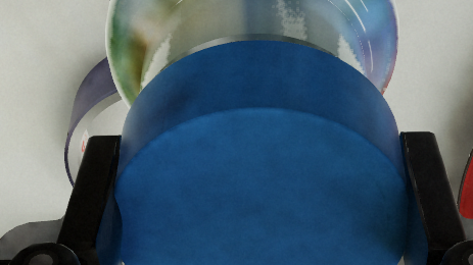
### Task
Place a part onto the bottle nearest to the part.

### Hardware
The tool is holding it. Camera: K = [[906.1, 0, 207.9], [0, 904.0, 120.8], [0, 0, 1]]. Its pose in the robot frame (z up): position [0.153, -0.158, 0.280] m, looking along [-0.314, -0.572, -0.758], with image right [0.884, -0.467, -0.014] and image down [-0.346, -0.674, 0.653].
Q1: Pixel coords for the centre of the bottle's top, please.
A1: (254, 130)
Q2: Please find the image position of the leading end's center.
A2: (259, 156)
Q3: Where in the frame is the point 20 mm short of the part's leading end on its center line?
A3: (259, 221)
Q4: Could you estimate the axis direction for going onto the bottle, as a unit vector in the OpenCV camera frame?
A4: [0.01, -0.65, 0.76]
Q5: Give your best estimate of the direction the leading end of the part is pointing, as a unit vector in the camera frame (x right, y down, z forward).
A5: [0.04, -0.61, 0.79]
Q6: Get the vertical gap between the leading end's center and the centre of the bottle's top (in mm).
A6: 7.0 mm
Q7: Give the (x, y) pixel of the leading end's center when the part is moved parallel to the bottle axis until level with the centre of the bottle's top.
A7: (258, 134)
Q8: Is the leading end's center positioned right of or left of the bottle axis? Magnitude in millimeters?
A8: right, 0.7 mm
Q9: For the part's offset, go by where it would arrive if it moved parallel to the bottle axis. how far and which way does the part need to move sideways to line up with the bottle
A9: 0.7 mm left
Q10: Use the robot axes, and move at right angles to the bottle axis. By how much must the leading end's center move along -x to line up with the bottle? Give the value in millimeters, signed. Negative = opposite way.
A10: 0.1
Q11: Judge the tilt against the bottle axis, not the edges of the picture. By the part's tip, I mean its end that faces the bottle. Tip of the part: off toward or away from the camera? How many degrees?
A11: Away, 3°
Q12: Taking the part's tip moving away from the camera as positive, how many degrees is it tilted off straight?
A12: 3°
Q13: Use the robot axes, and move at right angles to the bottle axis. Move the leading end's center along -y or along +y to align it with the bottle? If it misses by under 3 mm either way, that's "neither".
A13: neither
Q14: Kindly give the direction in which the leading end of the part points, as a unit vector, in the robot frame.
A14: [0.00, -0.06, -1.00]
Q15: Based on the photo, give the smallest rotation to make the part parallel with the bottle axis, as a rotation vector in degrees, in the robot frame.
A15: [3, 0, 0]
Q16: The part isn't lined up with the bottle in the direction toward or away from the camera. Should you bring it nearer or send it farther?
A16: Nearer
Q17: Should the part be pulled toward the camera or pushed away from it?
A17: pulled
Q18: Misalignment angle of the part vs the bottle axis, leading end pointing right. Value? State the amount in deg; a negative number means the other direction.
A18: 1
